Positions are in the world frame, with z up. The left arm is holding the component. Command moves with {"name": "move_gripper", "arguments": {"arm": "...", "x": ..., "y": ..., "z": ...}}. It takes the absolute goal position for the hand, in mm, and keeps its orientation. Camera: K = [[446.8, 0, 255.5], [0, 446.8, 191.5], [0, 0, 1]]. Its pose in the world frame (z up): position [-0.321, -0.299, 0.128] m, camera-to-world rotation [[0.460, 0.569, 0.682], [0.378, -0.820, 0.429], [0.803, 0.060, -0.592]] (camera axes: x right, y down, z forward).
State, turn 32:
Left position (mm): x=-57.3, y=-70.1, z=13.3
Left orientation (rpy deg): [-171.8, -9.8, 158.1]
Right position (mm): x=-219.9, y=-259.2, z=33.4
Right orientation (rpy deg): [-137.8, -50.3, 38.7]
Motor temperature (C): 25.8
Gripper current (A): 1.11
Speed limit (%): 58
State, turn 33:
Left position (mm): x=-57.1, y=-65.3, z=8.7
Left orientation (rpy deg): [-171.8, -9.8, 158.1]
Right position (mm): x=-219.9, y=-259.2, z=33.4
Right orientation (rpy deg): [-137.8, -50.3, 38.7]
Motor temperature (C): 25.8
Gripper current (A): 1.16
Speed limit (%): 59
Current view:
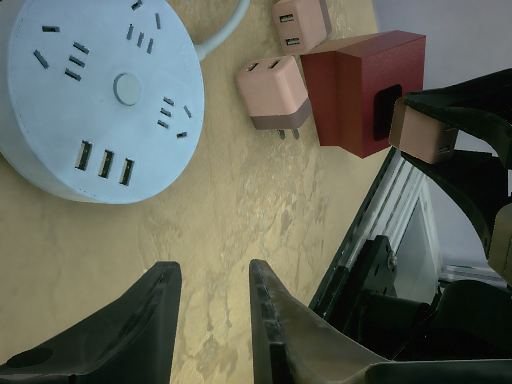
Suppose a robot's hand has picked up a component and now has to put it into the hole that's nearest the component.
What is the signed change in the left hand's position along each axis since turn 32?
x=0.2, y=4.8, z=-4.6

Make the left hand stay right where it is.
{"name": "move_gripper", "arguments": {"arm": "left", "x": -57.1, "y": -65.3, "z": 8.7}}
